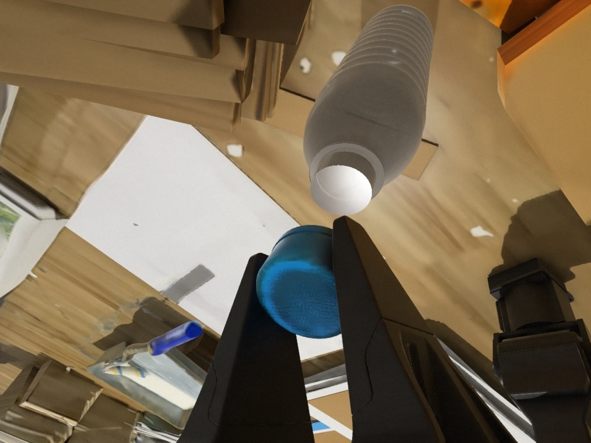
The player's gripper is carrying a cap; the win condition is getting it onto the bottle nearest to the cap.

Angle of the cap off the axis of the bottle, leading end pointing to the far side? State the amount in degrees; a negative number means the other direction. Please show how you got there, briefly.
Leading end at [319, 267]
10 mm back along its center line: [310, 287]
If it were straight, that would be at [313, 292]
The difference has a component of 3.2 px to the near side
At about 2.04 px/mm, that's 3.2 / 2.04 = 1.6 mm
Its back end leans asin(1.6 / 10) = 9° that way, so its leading end points to the far side
Final answer: 9
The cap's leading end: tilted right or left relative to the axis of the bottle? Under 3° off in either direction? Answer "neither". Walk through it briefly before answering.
Leading end at [319, 267]
10 mm back along its center line: [310, 287]
If it were straight, that would be at [313, 292]
The difference has a component of 4.0 px left
At about 3.34 px/mm, that's 4.0 / 3.34 = 1.2 mm
Its back end leans asin(1.2 / 10) = 7° that way, so its leading end points right
Final answer: Right
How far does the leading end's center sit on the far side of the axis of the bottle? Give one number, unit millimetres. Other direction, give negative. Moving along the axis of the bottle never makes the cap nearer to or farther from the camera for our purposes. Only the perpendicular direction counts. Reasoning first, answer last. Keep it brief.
Leading end at [319, 267], bottle at [340, 191]
Gap along the axis ≈ 47.5 mm
Pushed straight on, it lands at [341, 183]
Its miss has a component of 8.7 px to the near side
Scale that way ≈ 1.94 px/mm
Offset = 8.7 / 1.94 = 4.5 mm
Final answer: -4.5
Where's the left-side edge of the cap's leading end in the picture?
[273, 251]
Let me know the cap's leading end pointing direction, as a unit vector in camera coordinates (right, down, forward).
[0.33, -0.49, 0.81]
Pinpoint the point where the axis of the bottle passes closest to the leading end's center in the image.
[318, 276]
